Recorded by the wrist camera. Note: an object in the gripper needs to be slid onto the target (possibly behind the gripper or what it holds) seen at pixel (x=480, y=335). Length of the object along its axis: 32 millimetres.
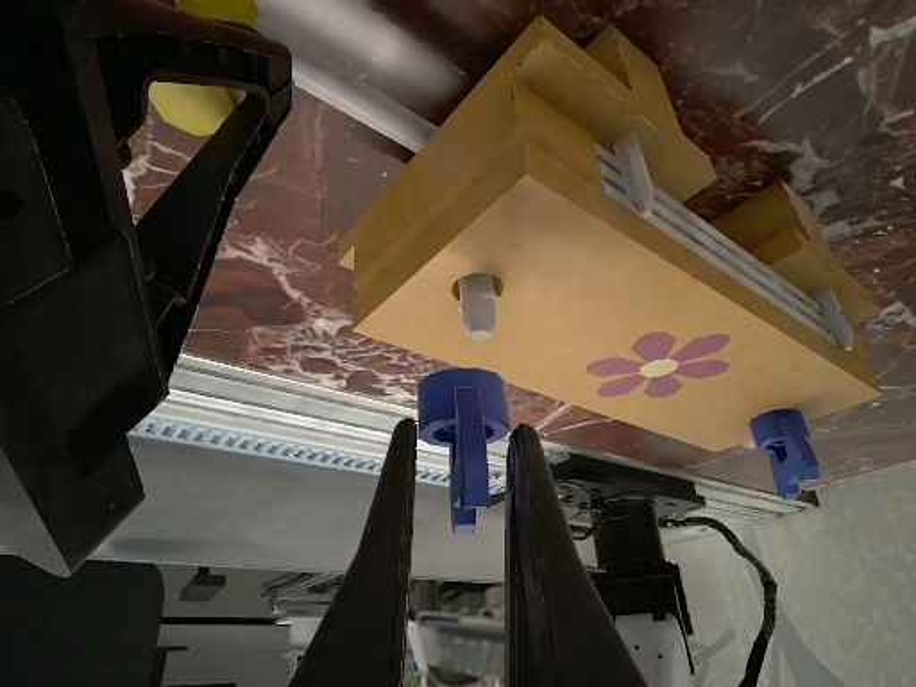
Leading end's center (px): (461, 385)
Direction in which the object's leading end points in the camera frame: [-0.05, -0.89, 0.46]
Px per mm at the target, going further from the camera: 2.0
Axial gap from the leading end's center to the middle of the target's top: 16 mm
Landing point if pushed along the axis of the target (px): (457, 328)
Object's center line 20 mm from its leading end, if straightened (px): (466, 465)
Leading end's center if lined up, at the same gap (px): (485, 391)

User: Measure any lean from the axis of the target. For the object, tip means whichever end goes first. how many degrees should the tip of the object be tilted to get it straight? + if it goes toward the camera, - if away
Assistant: -3°

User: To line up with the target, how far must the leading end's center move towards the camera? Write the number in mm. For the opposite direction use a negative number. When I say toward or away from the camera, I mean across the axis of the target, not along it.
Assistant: -4

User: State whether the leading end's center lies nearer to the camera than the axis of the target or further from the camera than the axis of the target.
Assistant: Nearer
